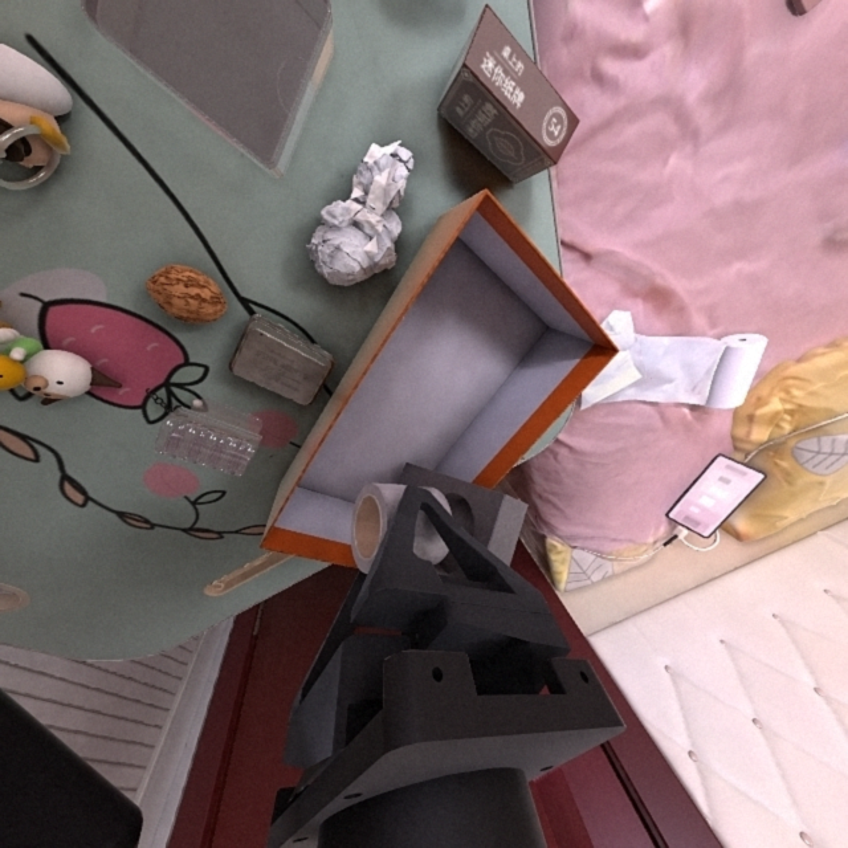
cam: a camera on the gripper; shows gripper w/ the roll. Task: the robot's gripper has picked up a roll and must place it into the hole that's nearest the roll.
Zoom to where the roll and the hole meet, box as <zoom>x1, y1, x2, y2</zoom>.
<zoom>320, 420, 520, 620</zoom>
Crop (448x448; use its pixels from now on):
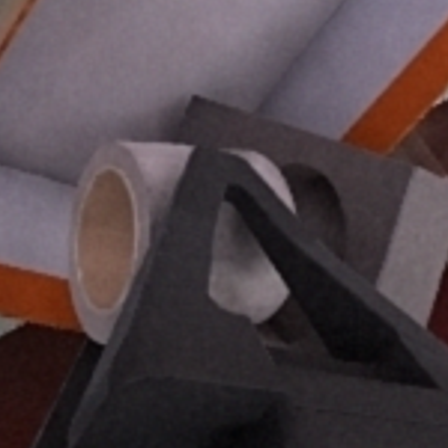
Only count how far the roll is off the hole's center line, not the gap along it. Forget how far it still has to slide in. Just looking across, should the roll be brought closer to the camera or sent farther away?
farther away
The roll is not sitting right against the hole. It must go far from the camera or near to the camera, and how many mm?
Far from the camera, by 3.1 mm.
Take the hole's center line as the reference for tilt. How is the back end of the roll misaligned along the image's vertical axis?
Tilted down
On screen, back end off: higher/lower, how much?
Lower, 14°
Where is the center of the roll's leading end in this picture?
(245, 233)
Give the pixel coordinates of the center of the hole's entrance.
(281, 248)
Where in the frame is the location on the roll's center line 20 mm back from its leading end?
(184, 235)
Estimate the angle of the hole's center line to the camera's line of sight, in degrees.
49
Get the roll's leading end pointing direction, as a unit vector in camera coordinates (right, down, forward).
[0.80, 0.19, 0.56]
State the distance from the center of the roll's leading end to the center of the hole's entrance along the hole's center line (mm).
16.8
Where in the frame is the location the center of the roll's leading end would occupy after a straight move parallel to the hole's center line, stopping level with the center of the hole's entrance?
(288, 246)
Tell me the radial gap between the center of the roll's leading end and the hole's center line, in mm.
3.3
